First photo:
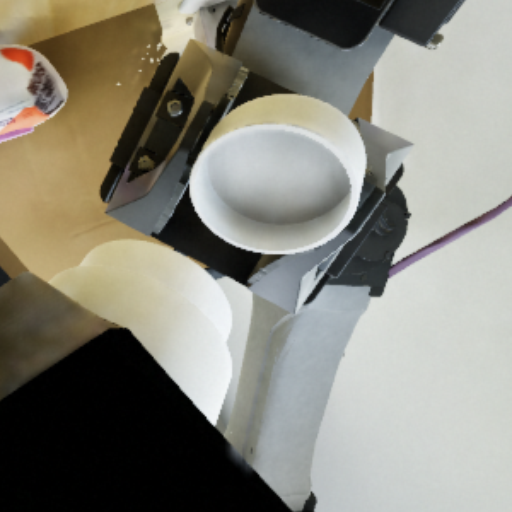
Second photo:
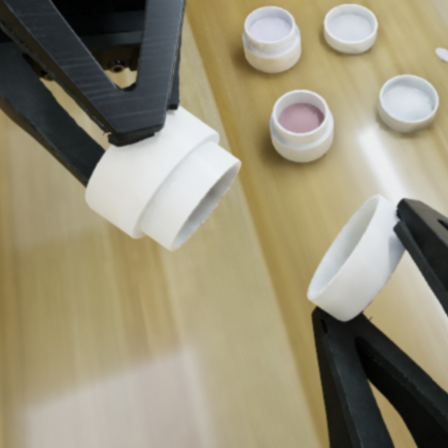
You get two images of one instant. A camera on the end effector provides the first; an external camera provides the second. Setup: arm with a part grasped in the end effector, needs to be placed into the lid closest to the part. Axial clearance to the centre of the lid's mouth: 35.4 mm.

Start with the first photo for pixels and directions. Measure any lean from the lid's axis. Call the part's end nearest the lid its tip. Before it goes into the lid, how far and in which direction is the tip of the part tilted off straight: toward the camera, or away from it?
4.7° away from the camera
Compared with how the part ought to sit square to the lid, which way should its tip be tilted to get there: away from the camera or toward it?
Toward it
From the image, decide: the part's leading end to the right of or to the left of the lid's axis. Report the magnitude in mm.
Left, 12 mm
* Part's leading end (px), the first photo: [150, 303]
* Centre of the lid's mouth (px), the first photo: [266, 197]
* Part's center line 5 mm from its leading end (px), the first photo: [139, 323]
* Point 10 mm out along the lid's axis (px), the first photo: [254, 228]
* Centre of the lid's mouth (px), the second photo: [343, 244]
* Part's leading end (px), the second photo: [207, 205]
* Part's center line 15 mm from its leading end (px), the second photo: [160, 172]
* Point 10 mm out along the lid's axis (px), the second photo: [313, 223]
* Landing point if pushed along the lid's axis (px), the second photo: [316, 281]
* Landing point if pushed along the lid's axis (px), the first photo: [210, 183]
